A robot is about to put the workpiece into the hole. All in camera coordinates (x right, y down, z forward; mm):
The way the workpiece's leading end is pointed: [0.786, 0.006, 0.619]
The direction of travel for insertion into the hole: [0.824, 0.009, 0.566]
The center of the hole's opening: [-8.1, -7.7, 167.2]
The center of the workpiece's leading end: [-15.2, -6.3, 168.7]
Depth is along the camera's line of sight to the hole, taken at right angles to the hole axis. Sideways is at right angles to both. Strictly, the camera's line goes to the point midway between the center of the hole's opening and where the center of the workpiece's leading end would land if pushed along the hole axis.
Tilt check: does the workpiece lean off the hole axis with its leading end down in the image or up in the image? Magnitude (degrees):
0°
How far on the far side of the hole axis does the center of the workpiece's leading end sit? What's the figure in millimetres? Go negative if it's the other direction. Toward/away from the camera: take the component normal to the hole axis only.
5
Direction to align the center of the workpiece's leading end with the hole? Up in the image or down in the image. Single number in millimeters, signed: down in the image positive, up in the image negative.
-2
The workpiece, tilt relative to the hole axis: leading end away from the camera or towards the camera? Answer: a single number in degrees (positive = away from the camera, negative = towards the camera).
4
